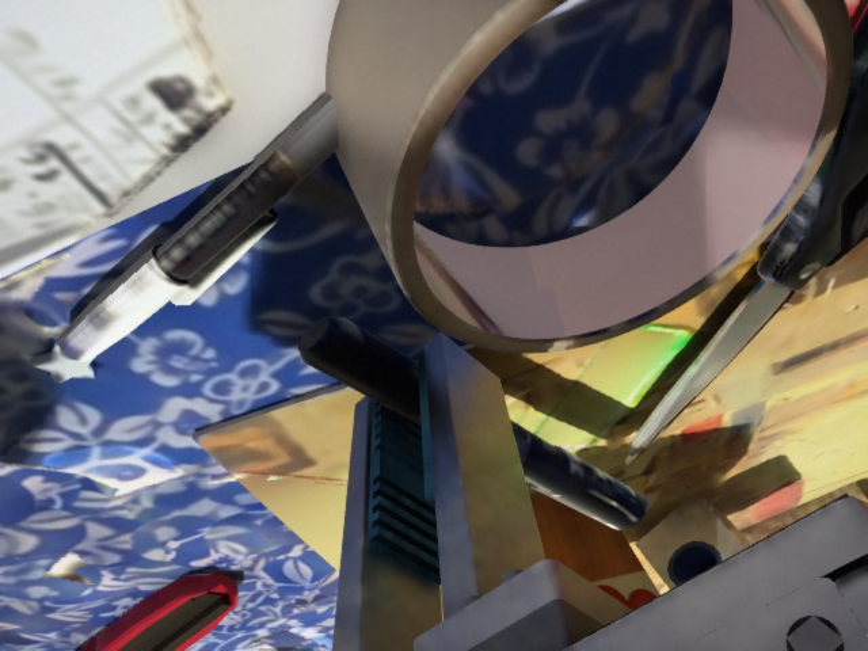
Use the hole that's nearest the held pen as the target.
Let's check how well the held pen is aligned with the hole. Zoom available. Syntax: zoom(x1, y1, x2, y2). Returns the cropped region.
zoom(520, 391, 780, 651)
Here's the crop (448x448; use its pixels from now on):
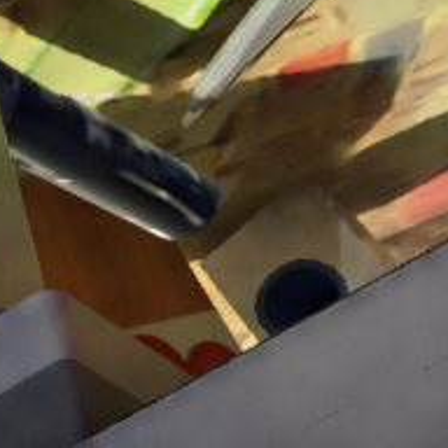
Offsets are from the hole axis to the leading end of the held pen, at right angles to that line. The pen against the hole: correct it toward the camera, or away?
away
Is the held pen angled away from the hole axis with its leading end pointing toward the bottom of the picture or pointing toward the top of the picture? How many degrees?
0 degrees
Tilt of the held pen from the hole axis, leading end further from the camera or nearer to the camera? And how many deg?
Nearer, 7 degrees
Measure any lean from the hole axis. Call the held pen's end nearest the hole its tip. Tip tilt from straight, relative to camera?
7° toward the camera.
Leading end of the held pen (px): [190, 209]
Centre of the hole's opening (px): [300, 300]
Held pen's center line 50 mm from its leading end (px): [51, 130]
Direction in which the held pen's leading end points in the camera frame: [0.67, 0.45, 0.59]
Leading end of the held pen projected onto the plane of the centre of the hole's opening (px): [319, 284]
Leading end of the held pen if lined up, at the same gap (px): [166, 230]
